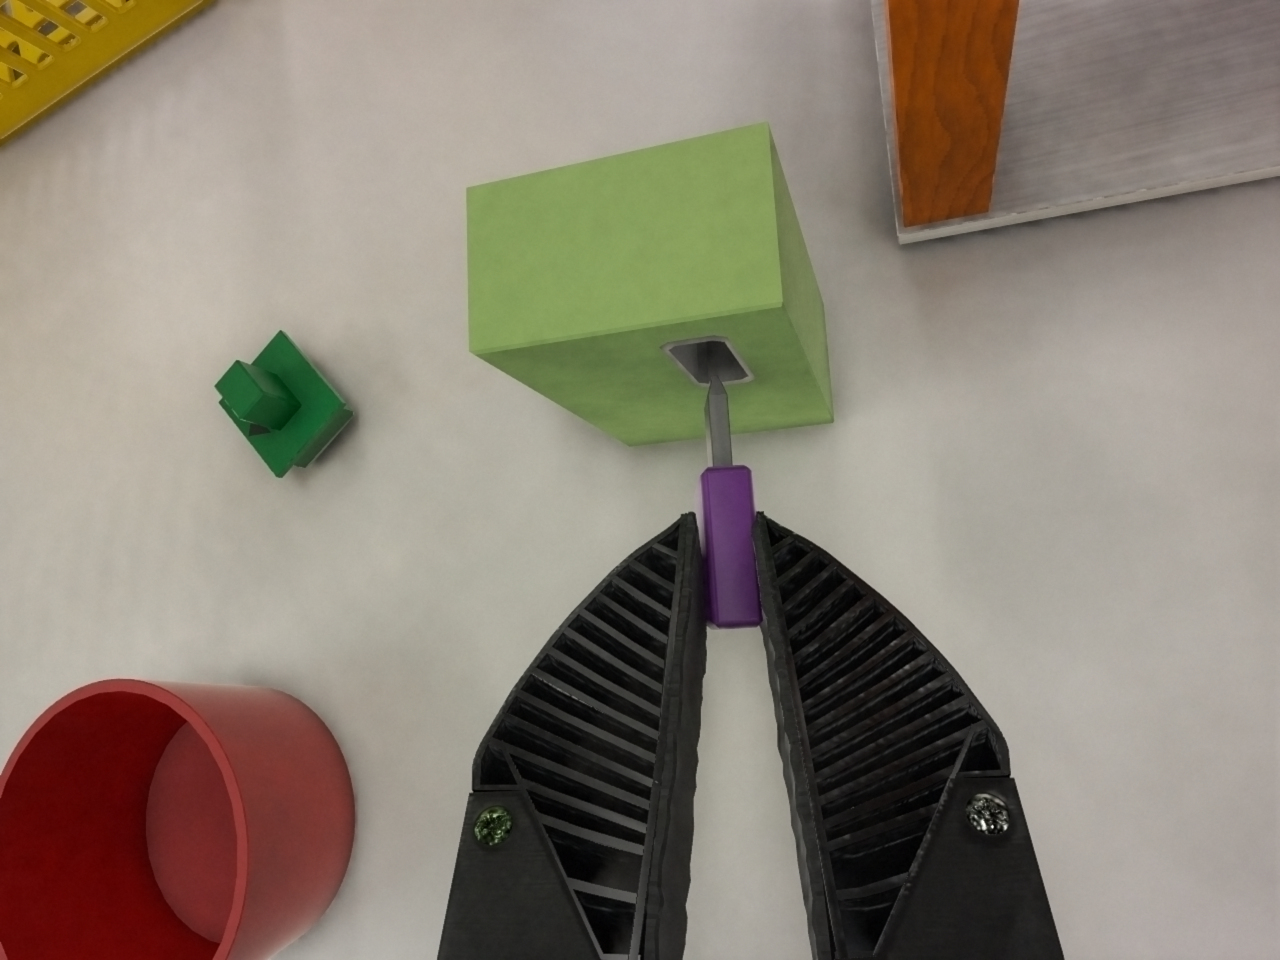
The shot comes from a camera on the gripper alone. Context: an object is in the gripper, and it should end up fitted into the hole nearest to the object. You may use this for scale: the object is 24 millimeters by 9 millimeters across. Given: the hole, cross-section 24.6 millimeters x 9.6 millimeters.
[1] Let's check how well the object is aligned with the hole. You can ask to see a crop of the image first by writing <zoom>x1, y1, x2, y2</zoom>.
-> <zoom>520, 260, 1010, 750</zoom>
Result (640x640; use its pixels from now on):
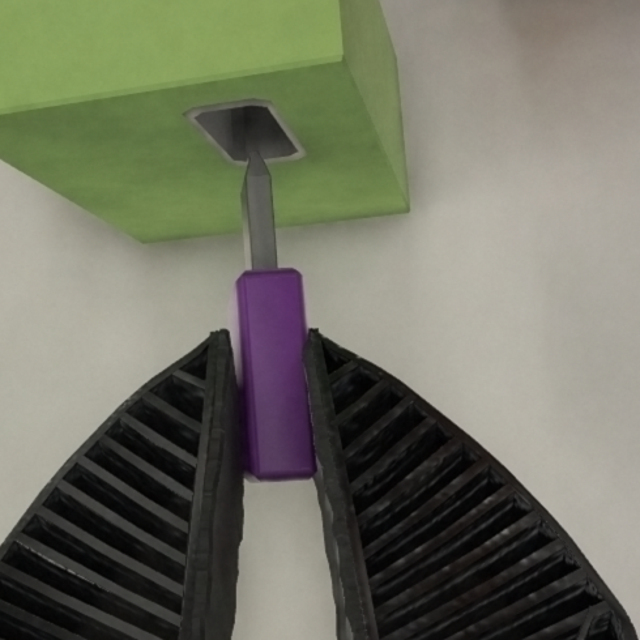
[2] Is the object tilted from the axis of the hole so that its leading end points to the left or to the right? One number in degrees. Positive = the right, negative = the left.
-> 0
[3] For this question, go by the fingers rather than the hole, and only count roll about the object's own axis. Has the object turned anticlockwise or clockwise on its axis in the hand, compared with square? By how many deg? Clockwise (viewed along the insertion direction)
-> clockwise, 7°
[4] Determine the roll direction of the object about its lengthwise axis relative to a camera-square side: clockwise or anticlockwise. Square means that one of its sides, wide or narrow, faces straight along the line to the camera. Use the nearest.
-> clockwise
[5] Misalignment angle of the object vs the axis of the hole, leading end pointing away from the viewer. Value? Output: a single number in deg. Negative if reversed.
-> 0
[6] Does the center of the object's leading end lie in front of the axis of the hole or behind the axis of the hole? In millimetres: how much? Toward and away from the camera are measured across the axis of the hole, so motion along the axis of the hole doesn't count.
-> behind, 5.6 mm
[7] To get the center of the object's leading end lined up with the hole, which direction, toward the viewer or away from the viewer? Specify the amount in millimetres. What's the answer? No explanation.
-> toward, 5.6 mm
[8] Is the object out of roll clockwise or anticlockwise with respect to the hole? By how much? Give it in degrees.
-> clockwise, 17°
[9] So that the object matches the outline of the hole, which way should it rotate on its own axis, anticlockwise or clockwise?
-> anticlockwise
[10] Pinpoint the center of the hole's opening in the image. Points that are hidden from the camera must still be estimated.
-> (249, 135)
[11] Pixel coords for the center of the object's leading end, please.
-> (253, 157)
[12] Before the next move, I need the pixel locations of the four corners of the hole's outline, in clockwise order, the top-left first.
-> (190, 114), (264, 103), (300, 154), (236, 163)
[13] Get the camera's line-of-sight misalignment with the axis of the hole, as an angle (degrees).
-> 73°
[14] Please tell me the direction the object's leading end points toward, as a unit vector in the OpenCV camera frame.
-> [-0.06, -0.98, 0.17]
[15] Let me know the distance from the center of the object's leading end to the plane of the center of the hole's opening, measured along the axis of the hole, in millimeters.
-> 1.6 mm
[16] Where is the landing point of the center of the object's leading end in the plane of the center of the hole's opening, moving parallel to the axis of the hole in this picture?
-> (252, 147)
